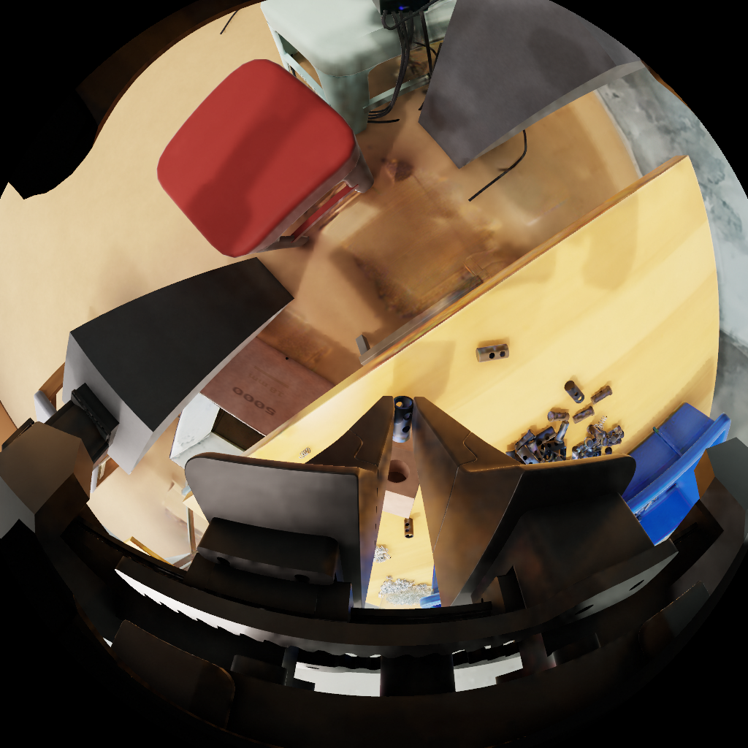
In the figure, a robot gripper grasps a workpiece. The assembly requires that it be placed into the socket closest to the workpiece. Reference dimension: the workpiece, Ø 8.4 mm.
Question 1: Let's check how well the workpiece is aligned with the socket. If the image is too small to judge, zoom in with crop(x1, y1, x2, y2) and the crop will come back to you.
crop(340, 370, 490, 520)
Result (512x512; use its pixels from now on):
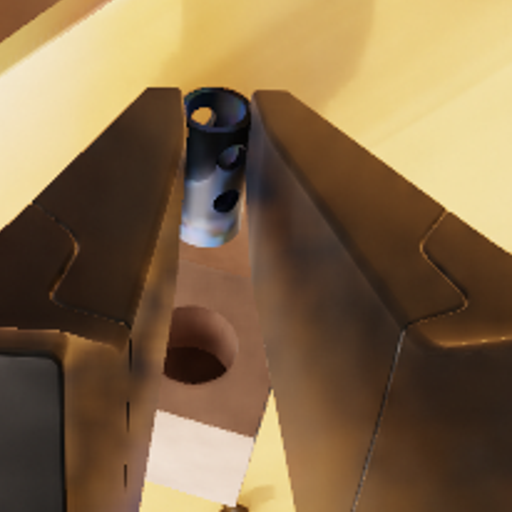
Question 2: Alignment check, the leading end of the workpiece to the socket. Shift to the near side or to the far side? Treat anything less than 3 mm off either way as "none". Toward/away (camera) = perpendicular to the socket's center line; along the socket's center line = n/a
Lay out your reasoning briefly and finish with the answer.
Leading end at [205, 225], socket at [192, 344]
Gap along the axis ≈ 13.9 mm
Pushed straight in, it lands at [198, 287]
Its miss has a component of 57.0 px to the far side
Scale that way ≈ 6.41 px/mm
Offset = 57.0 / 6.41 = 8.9 mm
Answer: Near side
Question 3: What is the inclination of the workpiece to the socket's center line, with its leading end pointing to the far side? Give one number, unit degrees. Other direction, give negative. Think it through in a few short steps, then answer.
Leading end at [205, 225]
10 mm back along its center line: [211, 163]
If it were straight, that would be at [211, 172]
The difference has a component of 9.7 px to the far side
At about 6.55 px/mm, that's 9.7 / 6.55 = 1.5 mm
Its tail end leans asin(1.5 / 10) = 9° that way, so its leading end points to the near side
Answer: -9
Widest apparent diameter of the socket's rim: 91 px
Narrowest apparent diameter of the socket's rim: 78 px
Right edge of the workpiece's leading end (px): [240, 228]
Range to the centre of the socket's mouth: 12.7 cm
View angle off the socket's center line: 30°
